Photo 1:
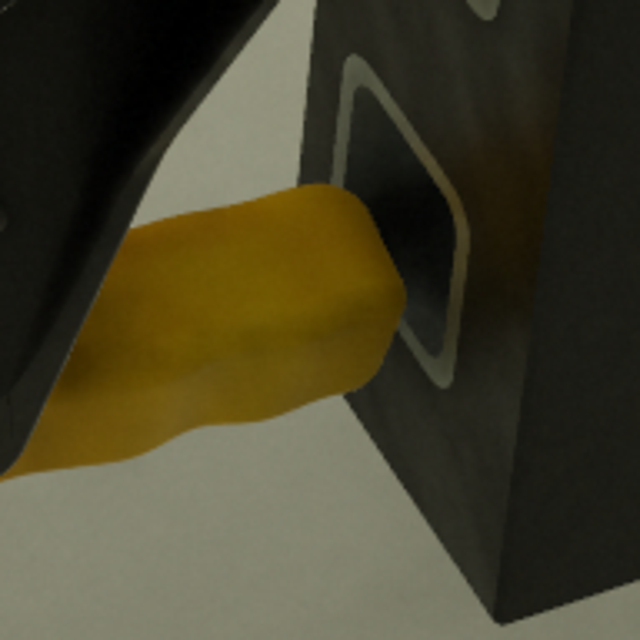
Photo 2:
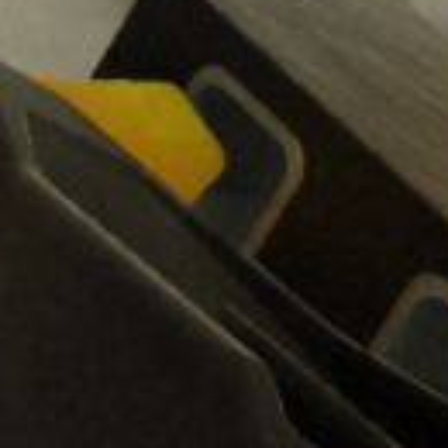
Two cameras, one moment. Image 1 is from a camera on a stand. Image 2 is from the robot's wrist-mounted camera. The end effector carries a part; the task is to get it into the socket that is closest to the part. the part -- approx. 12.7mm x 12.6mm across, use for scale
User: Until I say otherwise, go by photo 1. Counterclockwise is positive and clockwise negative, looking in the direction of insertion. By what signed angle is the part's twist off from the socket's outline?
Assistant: -11.2°

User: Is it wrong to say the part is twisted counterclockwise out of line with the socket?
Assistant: Yes

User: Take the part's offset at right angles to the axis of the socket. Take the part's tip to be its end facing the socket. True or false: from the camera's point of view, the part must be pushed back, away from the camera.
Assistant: False

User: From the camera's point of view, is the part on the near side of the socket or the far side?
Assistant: The far side.

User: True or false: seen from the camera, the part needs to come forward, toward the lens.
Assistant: True

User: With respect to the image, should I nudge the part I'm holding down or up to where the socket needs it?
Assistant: up

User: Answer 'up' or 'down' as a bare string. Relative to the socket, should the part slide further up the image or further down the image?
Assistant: up

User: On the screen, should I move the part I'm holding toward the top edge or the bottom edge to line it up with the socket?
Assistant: top

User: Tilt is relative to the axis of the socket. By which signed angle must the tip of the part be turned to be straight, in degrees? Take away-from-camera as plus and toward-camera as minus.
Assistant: -3.2°

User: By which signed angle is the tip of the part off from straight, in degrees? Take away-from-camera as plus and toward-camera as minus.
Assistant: +3.2°

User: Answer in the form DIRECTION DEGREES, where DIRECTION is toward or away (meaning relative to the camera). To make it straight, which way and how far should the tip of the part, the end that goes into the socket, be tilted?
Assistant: toward 3.2

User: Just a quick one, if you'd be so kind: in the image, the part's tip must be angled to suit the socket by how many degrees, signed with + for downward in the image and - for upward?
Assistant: -3.3°
